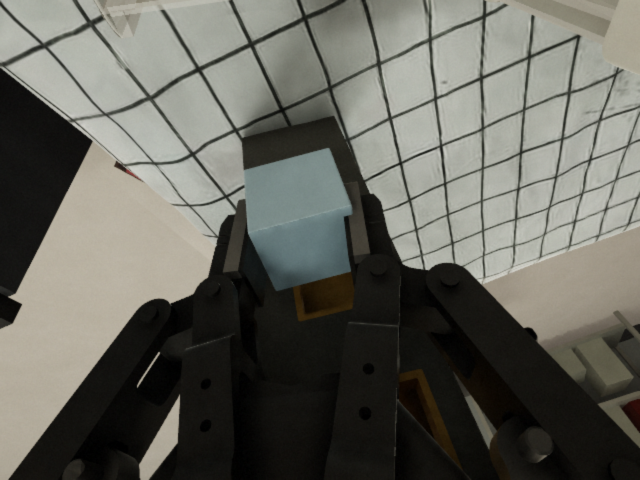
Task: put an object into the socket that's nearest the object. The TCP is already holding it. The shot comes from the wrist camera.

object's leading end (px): (310, 248)
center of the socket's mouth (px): (335, 272)
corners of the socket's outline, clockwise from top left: (292, 252), (362, 235), (385, 294), (303, 314)
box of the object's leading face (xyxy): [268, 210, 361, 292]
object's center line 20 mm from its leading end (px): (301, 215)
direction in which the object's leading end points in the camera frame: [0.17, 0.65, 0.74]
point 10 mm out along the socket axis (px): (333, 259)
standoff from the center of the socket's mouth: 23 mm
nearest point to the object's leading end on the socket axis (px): (329, 239)
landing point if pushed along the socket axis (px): (318, 279)
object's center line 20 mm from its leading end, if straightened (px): (302, 214)

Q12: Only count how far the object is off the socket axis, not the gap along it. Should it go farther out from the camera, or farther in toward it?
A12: Farther out from the camera, 3 mm.

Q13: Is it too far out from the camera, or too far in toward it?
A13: Too far in toward the camera, 3 mm.

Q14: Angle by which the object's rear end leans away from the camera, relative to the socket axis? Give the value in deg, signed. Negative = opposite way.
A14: -1
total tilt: 2 degrees
